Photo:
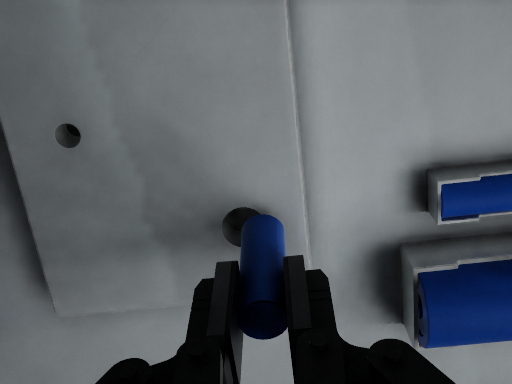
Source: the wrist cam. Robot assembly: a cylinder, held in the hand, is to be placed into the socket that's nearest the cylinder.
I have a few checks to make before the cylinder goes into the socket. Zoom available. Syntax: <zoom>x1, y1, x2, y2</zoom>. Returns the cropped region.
<zoom>210, 190, 370, 350</zoom>
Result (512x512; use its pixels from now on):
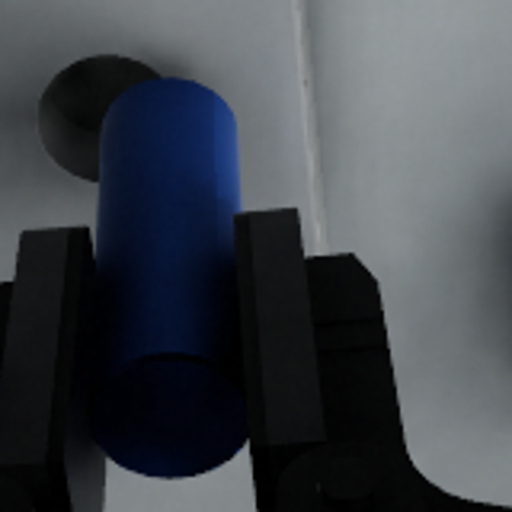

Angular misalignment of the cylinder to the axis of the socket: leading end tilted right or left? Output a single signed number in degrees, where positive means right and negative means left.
0

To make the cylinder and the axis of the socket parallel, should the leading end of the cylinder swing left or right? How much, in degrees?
0°

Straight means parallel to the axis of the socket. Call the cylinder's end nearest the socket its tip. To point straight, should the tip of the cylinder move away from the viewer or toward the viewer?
away

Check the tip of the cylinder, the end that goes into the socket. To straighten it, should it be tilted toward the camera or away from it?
Away from it
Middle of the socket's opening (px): (108, 120)
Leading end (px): (169, 133)
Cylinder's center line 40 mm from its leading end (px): (170, 357)
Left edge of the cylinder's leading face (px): (101, 132)
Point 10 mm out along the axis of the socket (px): (106, 158)
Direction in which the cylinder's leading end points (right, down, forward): [0.01, -0.51, 0.86]
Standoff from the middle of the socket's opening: 3.4 mm
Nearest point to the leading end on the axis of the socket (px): (107, 133)
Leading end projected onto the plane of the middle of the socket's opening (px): (169, 120)
